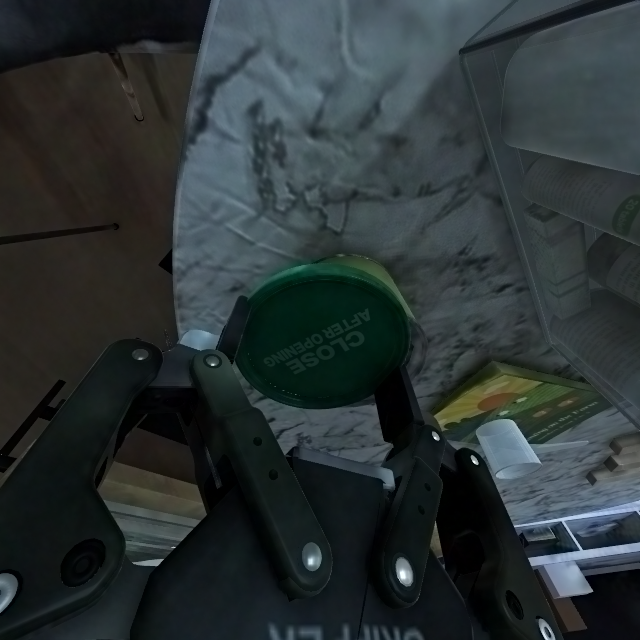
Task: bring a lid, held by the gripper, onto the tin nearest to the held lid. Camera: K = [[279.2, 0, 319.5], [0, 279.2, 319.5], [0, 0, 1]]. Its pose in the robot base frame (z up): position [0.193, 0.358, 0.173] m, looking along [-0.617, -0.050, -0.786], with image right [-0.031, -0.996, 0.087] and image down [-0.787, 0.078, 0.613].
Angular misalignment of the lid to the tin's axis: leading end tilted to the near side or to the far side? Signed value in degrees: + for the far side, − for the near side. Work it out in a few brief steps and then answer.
Leading end at [321, 343]
10 mm back along its center line: [322, 356]
If it were straight, that would be at [323, 357]
The difference has a component of 1.0 px to the near side
At about 1.47 px/mm, that's 1.0 / 1.47 = 0.7 mm
Its tail end leans asin(0.7 / 10) = 4° that way, so its leading end points to the far side
So: 4

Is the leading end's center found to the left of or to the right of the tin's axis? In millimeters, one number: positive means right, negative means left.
-16.6

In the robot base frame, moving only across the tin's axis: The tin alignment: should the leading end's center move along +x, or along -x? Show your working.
Move right ≈ 16.6 mm, along [0.15, -0.99, 0.00]
Move to the far side ≈ 28.5 mm, along [-0.99, -0.15, 0.00]
x: 16.6 × 0.15 + 28.5 × -0.99 = -25.7 mm
So: -x

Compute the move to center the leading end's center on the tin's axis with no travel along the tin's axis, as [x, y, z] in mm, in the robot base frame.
[-25.6, -20.8, 0.0]

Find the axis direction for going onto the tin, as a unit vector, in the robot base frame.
[0.00, 0.00, -1.00]

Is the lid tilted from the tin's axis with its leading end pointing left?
no

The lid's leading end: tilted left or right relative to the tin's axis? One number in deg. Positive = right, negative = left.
2

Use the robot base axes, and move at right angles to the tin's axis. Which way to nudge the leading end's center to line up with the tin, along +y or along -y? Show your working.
Move right ≈ 16.6 mm, along [0.15, -0.99, 0.00]
Move to the far side ≈ 28.5 mm, along [-0.99, -0.15, 0.00]
y: 16.6 × -0.99 + 28.5 × -0.15 = -20.7 mm
So: -y

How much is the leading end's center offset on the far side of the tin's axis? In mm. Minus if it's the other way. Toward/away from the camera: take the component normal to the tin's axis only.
-28.5
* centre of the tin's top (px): [356, 365]
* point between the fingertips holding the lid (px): [320, 329]
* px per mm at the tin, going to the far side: 1.1
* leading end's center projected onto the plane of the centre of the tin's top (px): [320, 335]
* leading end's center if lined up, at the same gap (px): [358, 373]
